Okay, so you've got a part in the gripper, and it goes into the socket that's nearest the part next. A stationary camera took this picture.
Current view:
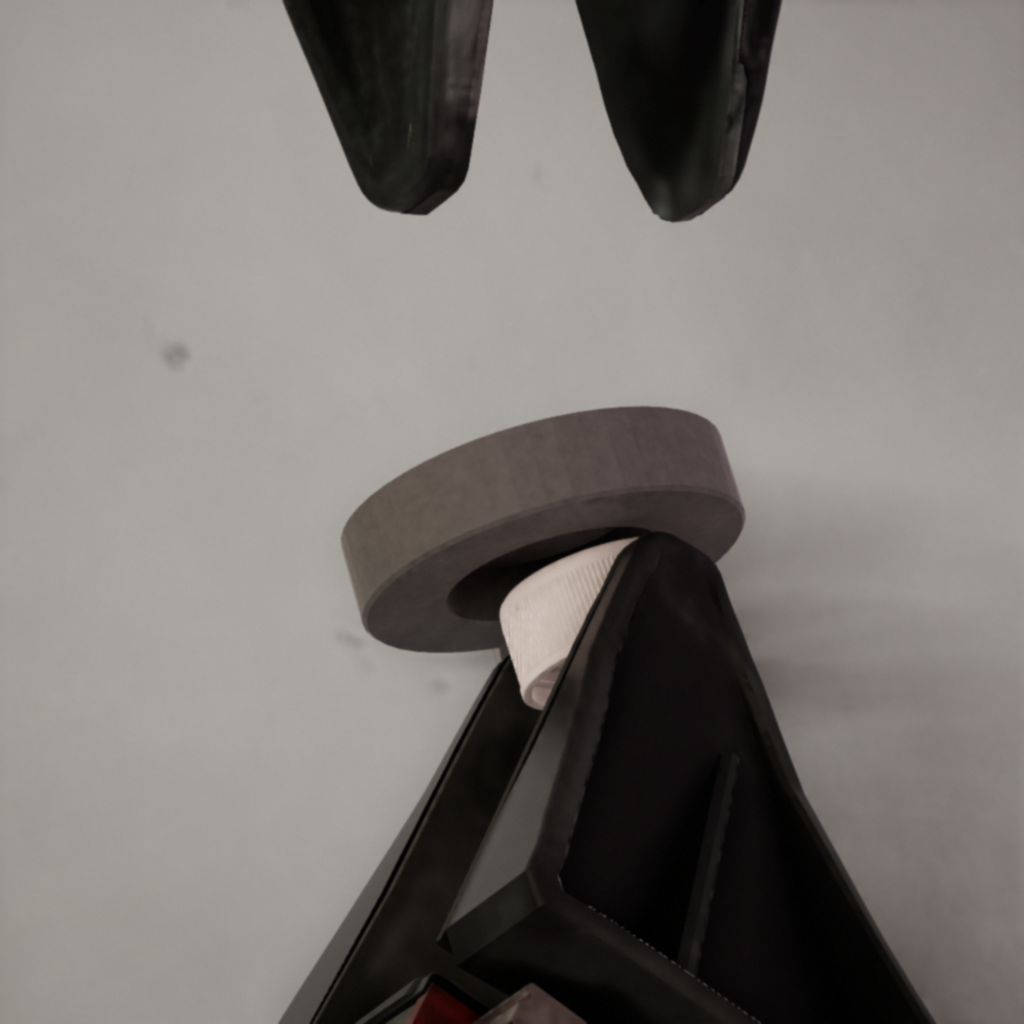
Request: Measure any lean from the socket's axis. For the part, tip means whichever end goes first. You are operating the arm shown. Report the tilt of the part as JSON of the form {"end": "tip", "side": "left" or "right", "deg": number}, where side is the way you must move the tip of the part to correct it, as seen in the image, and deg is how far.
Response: {"end": "tip", "side": "right", "deg": 2}
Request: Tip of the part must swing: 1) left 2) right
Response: 2
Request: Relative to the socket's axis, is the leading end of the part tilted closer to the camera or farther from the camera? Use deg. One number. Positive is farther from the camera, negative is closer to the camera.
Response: 0
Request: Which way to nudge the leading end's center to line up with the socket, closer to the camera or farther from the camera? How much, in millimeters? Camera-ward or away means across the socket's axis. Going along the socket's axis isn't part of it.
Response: 0.6 mm closer
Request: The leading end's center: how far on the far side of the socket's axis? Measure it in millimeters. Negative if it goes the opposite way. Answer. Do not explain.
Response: 0.6
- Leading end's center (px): x=593, y=577
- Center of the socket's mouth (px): x=555, y=574
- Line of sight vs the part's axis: 71°
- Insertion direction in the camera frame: [-0.26, -0.90, 0.34]
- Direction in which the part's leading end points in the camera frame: [-0.30, -0.89, 0.34]
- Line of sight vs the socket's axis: 72°
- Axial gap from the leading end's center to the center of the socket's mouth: 1.9 mm
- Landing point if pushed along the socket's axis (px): x=590, y=566
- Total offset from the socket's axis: 5.1 mm
